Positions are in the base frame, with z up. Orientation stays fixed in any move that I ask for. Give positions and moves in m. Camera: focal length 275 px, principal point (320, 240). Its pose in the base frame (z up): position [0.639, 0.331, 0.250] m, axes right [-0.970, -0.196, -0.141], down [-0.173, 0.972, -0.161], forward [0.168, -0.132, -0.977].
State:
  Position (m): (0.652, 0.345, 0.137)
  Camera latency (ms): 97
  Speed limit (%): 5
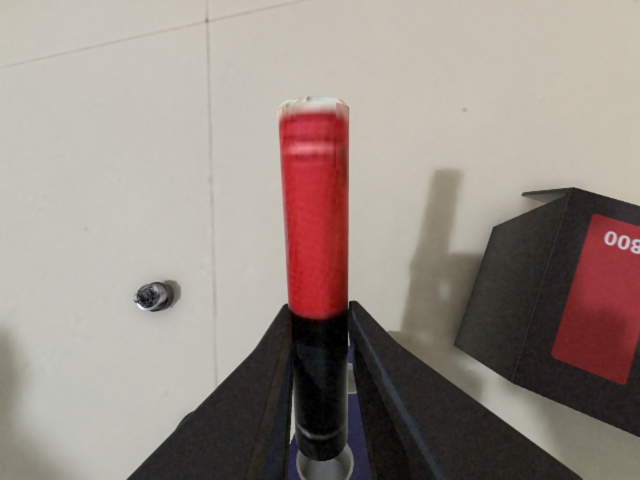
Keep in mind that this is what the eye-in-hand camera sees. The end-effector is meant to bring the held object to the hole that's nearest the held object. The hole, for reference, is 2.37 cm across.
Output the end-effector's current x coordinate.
0.652
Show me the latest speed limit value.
5%
